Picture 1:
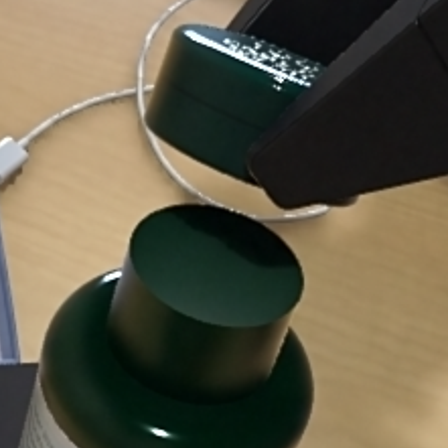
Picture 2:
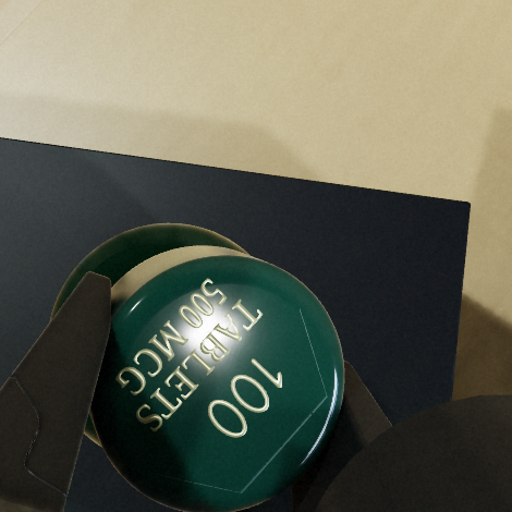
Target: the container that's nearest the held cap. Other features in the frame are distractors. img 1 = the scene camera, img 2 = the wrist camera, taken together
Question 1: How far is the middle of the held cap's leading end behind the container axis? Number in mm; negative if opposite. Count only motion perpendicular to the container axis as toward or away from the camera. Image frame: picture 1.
+12.1
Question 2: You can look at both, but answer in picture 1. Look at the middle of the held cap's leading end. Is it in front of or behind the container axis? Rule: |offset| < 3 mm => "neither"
behind
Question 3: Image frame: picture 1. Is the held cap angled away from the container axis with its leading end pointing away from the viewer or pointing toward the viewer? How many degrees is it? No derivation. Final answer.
25° toward
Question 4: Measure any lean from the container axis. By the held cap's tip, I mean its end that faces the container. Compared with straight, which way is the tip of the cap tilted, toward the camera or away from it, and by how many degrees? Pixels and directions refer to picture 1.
Toward the camera, 25°
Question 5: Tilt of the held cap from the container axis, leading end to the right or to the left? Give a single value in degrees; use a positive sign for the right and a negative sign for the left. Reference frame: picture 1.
-2
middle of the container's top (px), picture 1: (217, 262)
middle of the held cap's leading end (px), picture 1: (250, 161)
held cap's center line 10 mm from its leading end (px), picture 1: (271, 107)
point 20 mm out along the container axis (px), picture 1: (248, 173)
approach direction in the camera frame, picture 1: [-0.31, 0.71, 0.64]
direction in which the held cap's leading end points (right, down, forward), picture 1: [-0.37, 0.89, 0.25]
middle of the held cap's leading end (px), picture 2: (198, 361)
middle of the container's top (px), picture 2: (152, 326)
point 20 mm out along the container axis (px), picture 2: (137, 313)
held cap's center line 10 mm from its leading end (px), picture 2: (212, 376)
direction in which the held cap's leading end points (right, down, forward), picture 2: [-0.26, -0.07, 0.96]
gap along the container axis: 13.9 mm
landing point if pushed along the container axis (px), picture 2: (203, 367)
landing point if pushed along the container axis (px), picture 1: (229, 221)
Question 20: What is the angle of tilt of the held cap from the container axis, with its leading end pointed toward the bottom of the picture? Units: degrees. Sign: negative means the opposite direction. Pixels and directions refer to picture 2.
-17
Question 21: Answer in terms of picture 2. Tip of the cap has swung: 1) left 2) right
1
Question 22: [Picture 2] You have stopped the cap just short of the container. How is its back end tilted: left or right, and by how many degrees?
Right, 17°
